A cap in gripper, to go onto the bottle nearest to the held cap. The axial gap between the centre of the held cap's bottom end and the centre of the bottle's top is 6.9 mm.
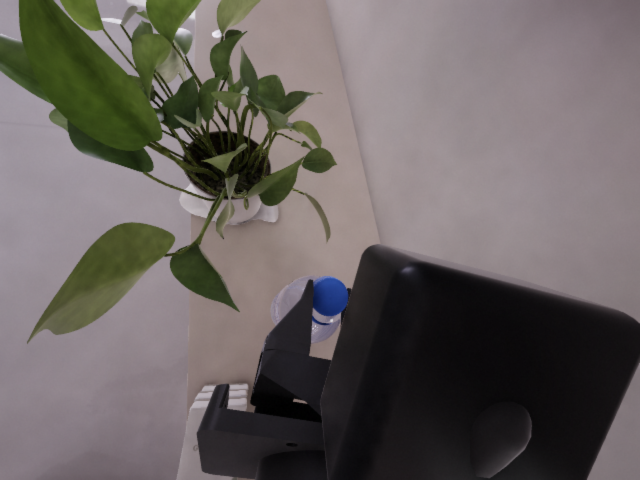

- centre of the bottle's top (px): [328, 306]
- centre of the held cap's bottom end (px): [326, 294]
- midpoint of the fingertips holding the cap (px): [328, 288]
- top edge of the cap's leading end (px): [324, 276]
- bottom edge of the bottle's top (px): [331, 323]
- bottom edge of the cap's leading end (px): [329, 313]
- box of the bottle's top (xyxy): [313, 290, 343, 323]
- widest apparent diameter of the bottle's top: 33 px
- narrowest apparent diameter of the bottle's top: 29 px
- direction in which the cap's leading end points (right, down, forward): [-0.16, 0.11, 0.98]
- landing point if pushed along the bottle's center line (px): [324, 295]
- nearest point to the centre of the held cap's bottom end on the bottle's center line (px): [331, 306]
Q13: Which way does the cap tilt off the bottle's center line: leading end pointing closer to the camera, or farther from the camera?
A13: farther
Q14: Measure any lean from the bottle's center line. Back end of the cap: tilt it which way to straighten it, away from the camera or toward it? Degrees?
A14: Away from the camera, 10°
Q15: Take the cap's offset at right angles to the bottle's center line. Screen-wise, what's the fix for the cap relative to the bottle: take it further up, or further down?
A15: Take it further down on the screen.
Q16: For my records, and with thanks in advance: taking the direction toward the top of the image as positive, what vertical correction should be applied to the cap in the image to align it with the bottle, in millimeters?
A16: -9.4 mm
